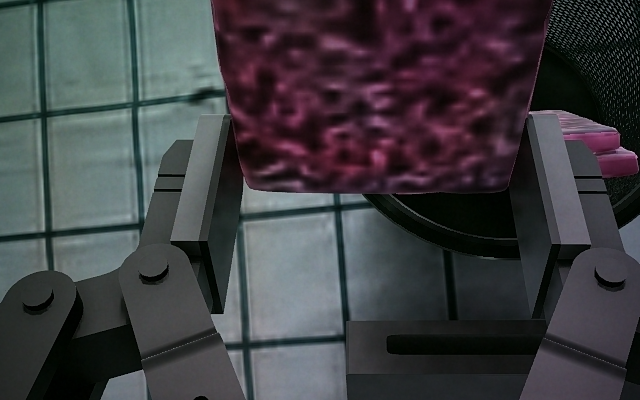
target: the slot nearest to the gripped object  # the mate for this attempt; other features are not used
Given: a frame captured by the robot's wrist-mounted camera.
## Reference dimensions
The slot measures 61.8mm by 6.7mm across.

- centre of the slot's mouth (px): (493, 344)
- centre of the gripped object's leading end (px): (376, 188)
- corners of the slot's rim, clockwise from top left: (385, 334), (599, 334), (603, 354), (386, 354)
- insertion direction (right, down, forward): [0.06, 0.63, 0.77]
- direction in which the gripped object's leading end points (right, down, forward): [0.05, 0.63, 0.78]
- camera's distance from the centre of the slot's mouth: 23.1 cm
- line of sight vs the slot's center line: 29.8 degrees
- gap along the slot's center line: 6.64 cm
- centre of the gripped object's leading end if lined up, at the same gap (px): (528, 199)
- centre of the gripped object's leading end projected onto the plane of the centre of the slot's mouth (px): (376, 333)
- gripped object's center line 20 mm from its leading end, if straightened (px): (376, 126)
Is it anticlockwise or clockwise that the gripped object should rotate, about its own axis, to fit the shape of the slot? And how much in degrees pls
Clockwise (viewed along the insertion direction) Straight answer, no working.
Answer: 0.7 degrees anticlockwise
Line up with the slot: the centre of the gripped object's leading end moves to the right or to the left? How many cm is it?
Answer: 3.37 cm right
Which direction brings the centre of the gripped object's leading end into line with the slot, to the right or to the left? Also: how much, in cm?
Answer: 3.37 cm right
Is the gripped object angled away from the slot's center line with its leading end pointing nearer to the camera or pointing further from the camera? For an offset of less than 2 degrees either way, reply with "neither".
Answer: neither
